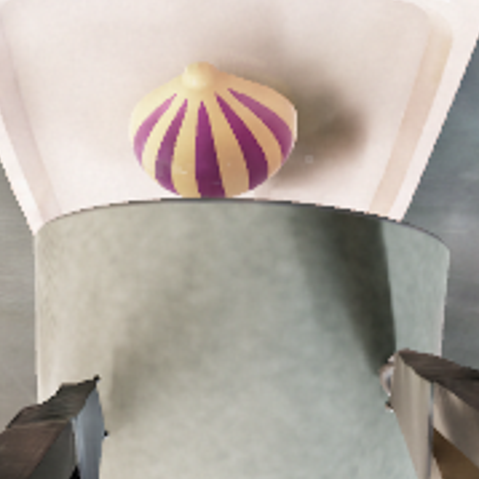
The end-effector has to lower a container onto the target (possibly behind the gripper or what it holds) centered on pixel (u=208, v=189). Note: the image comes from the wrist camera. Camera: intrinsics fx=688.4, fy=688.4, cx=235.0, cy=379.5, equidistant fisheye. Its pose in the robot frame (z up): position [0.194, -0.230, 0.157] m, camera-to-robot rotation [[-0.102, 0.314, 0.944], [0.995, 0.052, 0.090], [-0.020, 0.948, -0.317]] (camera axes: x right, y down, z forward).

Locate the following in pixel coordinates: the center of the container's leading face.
(241, 247)

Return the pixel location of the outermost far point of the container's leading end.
(236, 276)

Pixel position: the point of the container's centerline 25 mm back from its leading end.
(239, 329)

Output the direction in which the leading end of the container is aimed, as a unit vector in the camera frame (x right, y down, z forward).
[0.03, -1.00, 0.00]

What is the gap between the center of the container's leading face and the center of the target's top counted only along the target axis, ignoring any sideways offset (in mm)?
22 mm

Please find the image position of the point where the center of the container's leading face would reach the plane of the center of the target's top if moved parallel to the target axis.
(242, 189)

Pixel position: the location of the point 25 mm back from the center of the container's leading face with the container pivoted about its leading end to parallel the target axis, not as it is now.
(239, 322)

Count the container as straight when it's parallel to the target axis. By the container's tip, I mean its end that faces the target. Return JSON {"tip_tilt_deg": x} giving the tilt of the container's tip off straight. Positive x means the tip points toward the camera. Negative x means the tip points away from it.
{"tip_tilt_deg": 19}

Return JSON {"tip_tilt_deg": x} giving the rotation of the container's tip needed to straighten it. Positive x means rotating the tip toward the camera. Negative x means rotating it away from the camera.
{"tip_tilt_deg": -19}

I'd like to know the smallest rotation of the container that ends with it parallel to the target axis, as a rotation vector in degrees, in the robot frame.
[1, -19, 0]

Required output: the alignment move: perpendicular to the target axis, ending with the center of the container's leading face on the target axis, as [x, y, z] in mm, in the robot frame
[1.3, -10.7, 0.0]

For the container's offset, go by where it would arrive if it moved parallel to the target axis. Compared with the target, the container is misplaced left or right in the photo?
Right

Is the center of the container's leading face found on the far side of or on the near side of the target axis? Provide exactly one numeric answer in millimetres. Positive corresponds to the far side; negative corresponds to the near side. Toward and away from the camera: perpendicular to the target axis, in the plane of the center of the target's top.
-1

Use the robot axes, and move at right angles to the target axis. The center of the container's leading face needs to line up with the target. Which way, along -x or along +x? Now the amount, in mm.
+x, 1 mm
